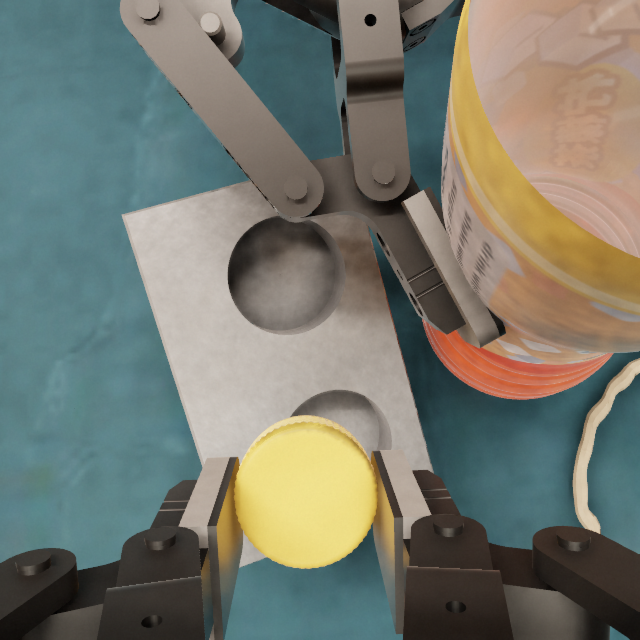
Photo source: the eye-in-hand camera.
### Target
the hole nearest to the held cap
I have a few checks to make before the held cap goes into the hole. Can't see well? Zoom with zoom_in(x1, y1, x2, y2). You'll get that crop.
zoom_in(130, 300, 470, 640)
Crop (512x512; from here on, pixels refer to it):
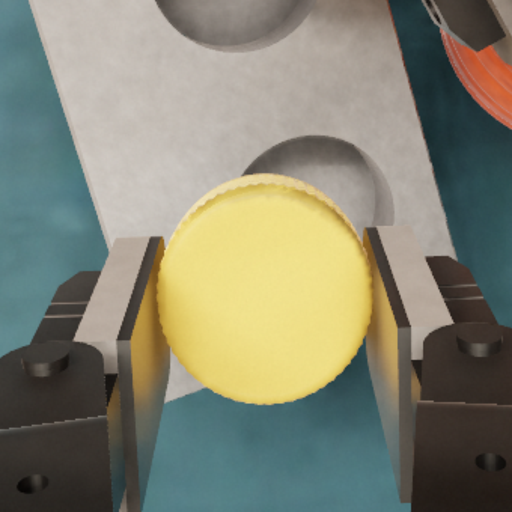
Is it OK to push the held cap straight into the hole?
No. Tilt the held cap's tail end 11 degrees to the right and 10 degrees toward the bottom of the picture, pivoting on its leading end. Shift the held cap 16.4 mm to the right and 2.5 mm toward the bottom of the picture. Then guide it straight in.
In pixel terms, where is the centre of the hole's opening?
[311, 220]
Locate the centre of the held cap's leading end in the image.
[265, 273]
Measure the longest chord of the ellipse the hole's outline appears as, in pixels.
175 px
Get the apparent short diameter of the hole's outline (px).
163 px
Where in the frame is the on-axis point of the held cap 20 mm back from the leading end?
[265, 294]
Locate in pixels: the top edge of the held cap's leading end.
[264, 173]
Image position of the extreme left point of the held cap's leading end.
[166, 277]
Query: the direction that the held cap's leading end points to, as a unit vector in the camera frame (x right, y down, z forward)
[-0.02, 0.09, 1.00]
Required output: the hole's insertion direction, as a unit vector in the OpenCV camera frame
[-0.22, -0.09, 0.97]
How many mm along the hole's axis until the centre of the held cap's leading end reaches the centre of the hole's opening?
36.0 mm
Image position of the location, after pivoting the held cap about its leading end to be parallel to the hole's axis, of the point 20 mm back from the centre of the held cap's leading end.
[294, 319]
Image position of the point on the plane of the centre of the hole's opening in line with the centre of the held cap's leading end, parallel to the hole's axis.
[227, 212]
